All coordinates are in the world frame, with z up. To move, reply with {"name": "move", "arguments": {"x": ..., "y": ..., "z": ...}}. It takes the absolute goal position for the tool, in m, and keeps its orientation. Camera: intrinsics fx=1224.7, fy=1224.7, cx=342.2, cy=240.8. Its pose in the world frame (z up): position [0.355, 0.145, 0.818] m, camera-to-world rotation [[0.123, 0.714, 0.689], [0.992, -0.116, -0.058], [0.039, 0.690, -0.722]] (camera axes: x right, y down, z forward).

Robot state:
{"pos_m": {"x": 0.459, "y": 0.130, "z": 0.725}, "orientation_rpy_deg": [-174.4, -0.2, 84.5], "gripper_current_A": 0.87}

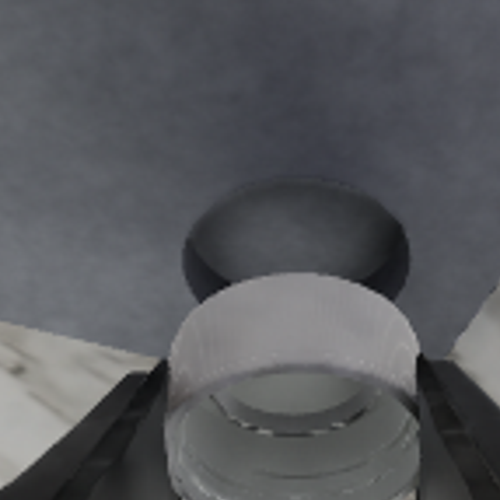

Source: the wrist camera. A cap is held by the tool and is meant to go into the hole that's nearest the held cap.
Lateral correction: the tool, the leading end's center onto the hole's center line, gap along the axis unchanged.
{"name": "move", "arguments": {"x": 0.468, "y": 0.129, "z": 0.725}}

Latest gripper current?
0.87 A

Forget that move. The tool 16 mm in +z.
{"name": "move", "arguments": {"x": 0.459, "y": 0.130, "z": 0.741}}
